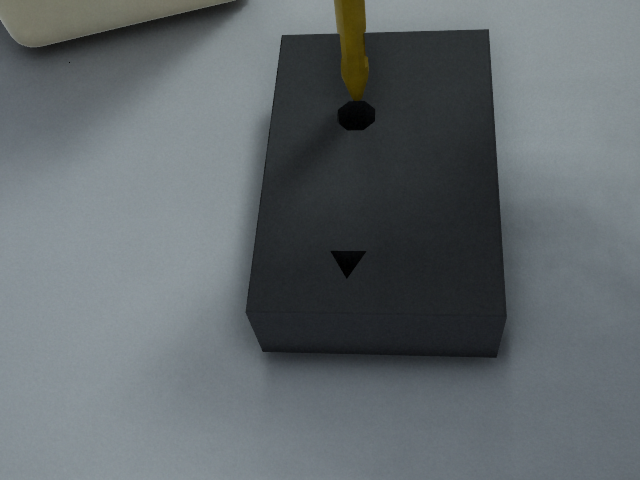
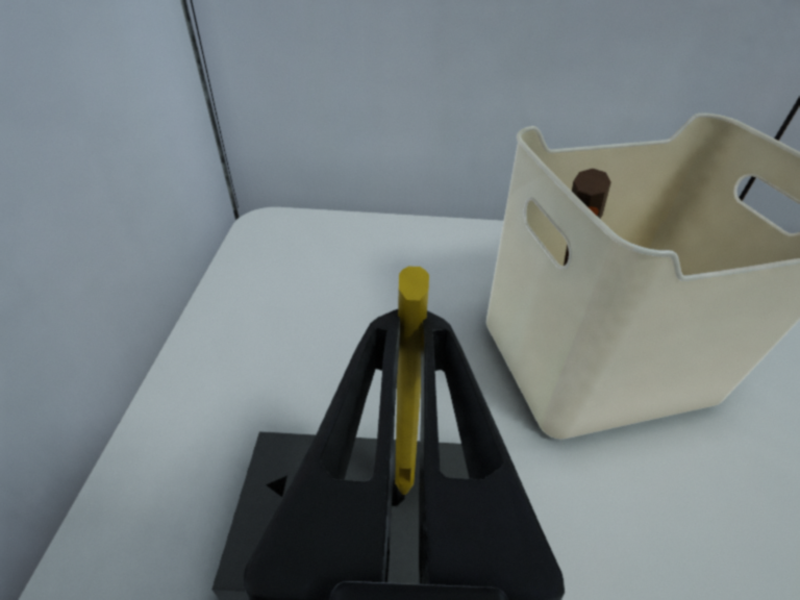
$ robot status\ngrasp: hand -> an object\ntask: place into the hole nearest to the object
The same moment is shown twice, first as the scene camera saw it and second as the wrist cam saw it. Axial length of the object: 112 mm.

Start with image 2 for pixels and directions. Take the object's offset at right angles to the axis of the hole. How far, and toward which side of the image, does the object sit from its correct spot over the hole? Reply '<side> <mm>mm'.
right 4.7mm
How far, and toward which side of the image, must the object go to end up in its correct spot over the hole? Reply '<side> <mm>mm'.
left 4.7mm
